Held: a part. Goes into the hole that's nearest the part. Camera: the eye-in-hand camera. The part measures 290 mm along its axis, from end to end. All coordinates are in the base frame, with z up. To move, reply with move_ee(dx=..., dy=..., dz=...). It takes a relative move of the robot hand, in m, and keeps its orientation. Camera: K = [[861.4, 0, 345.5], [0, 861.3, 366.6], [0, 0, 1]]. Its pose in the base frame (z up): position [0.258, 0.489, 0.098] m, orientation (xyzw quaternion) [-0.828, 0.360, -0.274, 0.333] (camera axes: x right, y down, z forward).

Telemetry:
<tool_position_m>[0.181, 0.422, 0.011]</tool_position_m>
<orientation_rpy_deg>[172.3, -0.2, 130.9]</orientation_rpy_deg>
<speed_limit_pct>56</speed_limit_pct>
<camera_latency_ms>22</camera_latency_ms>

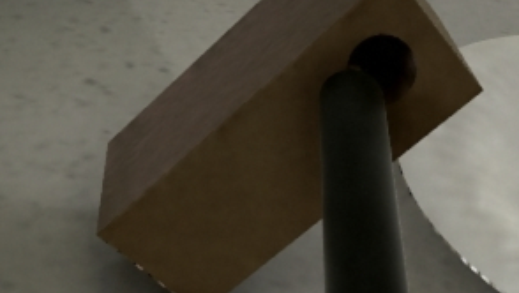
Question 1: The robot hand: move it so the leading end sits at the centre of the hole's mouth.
move_ee(dx=0.005, dy=-0.001, dz=0.004)
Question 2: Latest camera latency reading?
22 ms
